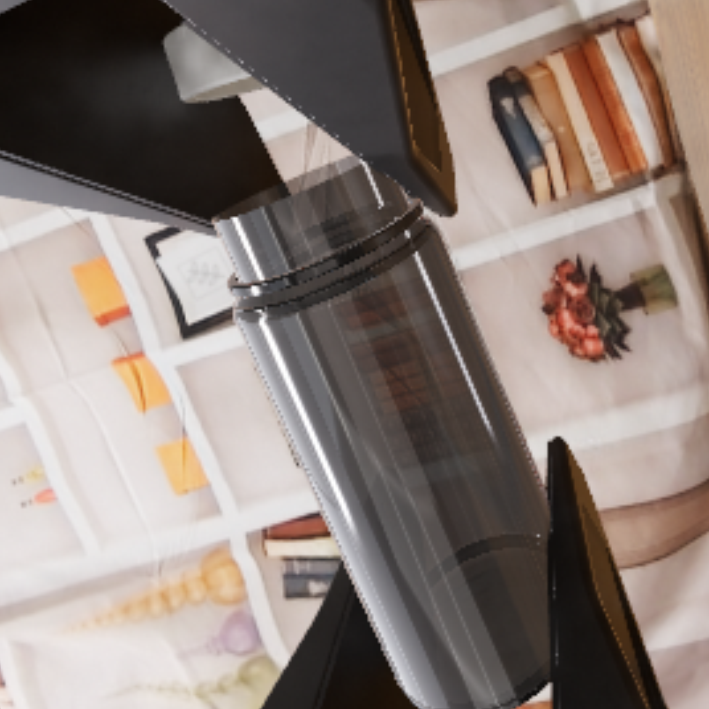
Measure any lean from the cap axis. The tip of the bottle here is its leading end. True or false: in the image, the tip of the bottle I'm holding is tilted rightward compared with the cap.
False
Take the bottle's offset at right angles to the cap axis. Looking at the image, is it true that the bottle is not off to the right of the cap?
Yes
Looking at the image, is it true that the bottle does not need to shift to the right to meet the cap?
No
